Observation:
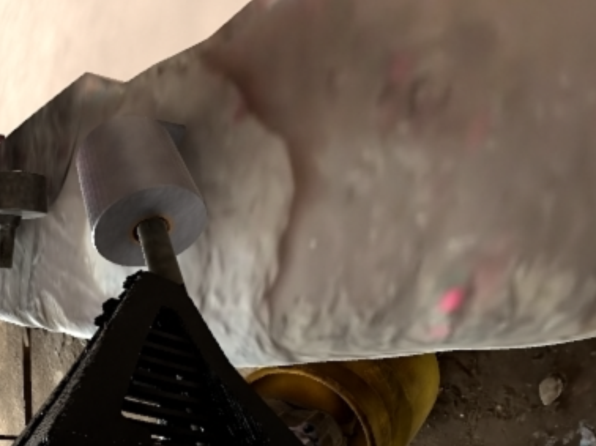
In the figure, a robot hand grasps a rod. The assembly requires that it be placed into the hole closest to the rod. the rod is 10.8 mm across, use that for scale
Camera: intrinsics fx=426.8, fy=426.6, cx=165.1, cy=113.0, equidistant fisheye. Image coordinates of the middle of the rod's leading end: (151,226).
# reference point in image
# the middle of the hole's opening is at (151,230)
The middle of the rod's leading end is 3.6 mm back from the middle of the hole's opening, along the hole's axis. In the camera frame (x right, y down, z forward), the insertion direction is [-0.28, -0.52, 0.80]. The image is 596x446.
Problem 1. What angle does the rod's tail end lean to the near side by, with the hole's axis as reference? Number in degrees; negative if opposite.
-2

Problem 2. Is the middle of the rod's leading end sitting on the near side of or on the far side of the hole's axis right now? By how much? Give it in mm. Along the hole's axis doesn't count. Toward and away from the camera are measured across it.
near side, 6.8 mm
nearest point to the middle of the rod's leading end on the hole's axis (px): (154,236)
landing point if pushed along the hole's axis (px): (148,219)

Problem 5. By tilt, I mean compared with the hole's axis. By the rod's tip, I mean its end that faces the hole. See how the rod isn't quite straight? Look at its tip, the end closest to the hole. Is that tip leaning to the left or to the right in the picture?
Right
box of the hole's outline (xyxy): [132, 216, 170, 243]
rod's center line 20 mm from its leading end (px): (163,268)
